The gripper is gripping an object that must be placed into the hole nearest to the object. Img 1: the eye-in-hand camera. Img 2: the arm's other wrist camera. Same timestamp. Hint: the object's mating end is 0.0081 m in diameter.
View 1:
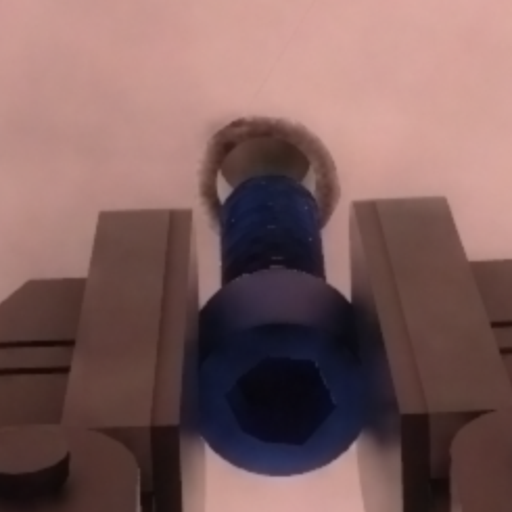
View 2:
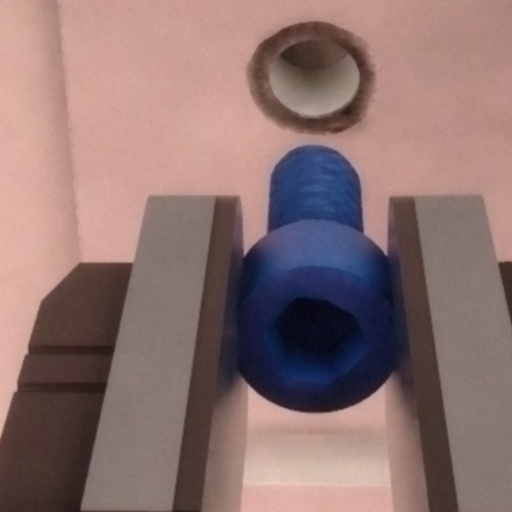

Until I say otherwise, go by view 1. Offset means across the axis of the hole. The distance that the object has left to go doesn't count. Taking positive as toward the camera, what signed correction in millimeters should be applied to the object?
-2.0 mm
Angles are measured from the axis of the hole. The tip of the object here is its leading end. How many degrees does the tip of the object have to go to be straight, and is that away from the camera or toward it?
9.7°, away from the camera
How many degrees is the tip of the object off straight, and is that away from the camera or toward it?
9.7°, toward the camera
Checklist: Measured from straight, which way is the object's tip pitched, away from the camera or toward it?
The tip is pitched 9.7° toward the camera.
